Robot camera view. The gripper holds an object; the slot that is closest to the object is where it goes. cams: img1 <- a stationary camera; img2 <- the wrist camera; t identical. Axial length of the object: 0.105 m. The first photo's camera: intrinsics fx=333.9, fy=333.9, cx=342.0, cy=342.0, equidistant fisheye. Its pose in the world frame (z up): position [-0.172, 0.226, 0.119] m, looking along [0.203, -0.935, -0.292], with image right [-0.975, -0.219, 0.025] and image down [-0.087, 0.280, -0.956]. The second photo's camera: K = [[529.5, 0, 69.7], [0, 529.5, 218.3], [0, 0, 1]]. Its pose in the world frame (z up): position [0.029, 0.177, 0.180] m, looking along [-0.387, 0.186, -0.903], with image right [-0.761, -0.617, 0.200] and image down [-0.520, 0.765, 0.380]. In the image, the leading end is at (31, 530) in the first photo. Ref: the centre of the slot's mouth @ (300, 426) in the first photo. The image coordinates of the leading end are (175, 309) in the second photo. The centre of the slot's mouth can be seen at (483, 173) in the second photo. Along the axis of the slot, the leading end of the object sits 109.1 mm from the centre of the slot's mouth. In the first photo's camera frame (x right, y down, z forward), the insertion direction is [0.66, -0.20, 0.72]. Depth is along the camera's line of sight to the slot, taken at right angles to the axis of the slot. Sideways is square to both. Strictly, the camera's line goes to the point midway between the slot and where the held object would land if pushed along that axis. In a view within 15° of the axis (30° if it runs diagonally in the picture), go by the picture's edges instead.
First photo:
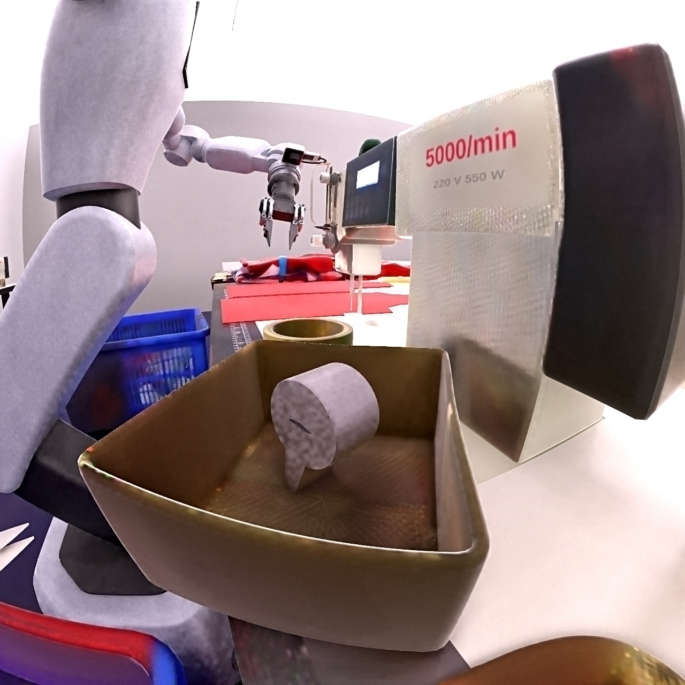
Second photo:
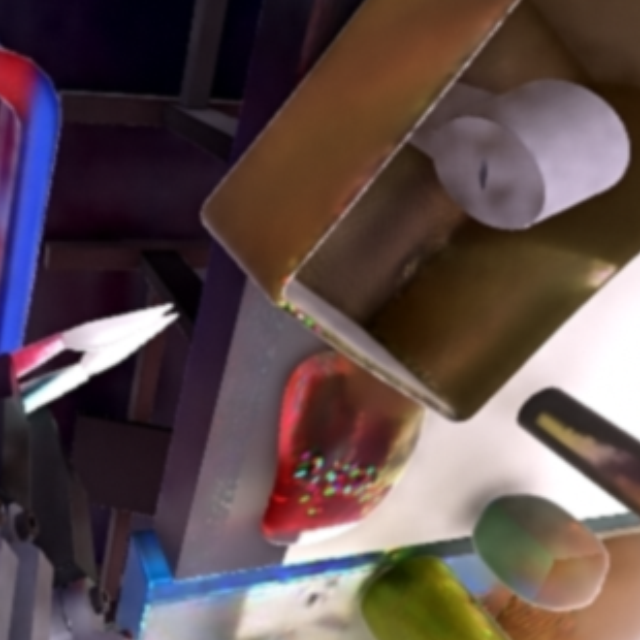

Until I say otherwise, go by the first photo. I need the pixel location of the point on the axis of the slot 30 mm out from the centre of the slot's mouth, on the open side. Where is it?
(239, 455)
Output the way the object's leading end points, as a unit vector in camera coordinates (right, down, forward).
[0.56, -0.35, 0.75]
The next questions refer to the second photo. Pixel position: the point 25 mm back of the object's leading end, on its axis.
(104, 343)
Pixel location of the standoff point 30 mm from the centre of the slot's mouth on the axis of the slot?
(400, 212)
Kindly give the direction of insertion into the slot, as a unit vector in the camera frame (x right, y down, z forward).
[0.91, -0.42, 0.02]
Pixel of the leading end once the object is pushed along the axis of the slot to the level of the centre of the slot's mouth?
(483, 164)
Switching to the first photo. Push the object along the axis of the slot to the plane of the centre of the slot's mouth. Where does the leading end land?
(294, 422)
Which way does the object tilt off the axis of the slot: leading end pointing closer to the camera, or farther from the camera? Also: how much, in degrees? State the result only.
1 degree farther
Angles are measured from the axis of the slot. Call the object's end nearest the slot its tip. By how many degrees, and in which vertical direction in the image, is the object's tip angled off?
10° up
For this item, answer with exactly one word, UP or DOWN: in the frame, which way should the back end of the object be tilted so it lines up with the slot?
UP
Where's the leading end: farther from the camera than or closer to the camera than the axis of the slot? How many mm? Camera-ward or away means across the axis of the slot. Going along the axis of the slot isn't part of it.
3 mm farther
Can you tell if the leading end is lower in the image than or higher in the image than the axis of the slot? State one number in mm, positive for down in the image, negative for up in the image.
-2
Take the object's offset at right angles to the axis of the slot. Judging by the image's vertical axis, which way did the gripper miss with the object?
Up
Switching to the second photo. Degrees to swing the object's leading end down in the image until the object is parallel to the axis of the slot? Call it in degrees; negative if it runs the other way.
0
